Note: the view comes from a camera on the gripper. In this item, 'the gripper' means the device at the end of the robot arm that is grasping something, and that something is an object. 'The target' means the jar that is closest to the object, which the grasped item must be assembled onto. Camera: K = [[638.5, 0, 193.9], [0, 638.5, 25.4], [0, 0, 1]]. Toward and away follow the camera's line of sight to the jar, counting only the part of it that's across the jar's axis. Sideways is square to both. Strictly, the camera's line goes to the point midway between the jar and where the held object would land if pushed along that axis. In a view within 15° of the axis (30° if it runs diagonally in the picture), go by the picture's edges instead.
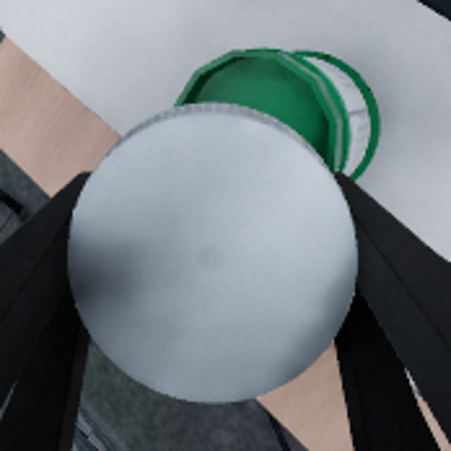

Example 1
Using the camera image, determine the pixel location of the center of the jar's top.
[249, 137]
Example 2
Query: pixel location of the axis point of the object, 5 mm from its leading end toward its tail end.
[211, 248]
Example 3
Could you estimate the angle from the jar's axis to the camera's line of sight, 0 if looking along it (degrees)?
19°
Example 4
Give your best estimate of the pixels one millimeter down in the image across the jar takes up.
5.1
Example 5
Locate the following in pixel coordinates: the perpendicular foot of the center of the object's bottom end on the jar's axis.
[190, 151]
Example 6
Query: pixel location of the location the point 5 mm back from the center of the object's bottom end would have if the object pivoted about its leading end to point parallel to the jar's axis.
[199, 244]
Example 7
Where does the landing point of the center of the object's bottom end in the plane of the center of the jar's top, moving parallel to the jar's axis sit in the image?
[267, 203]
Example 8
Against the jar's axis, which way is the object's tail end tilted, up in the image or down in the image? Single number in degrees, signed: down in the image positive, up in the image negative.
+13
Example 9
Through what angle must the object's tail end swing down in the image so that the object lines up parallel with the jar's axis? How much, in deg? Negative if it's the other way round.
-13
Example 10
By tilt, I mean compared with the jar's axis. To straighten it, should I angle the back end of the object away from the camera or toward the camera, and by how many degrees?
Away from the camera, 17 degrees
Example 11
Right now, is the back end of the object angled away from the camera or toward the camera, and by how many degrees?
Toward the camera, 17 degrees
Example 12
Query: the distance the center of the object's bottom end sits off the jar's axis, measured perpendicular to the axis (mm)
13 mm
